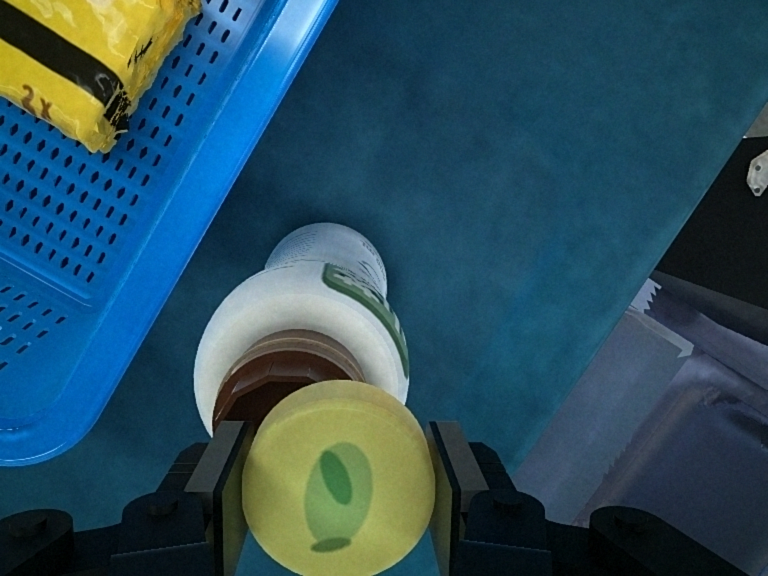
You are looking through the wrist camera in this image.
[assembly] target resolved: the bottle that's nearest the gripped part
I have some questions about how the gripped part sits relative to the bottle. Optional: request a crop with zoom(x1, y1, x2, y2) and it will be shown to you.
zoom(120, 146, 550, 576)
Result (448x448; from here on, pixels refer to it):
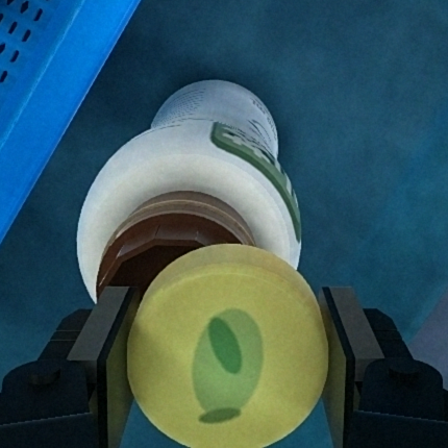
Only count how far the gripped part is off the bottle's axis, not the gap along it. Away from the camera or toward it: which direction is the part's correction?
Toward the camera.
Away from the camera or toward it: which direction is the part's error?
Away from the camera.
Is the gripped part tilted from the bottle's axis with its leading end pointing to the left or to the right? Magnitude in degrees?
0 degrees
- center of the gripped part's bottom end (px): [229, 330]
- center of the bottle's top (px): [173, 312]
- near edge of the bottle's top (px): [183, 238]
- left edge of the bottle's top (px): [95, 302]
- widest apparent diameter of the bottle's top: 155 px
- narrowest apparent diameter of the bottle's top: 144 px
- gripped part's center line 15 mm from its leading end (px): [227, 363]
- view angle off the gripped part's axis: 24 degrees
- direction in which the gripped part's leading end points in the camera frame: [-0.04, -0.17, 0.98]
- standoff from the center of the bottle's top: 3.8 mm
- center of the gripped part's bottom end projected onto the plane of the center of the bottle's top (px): [230, 322]
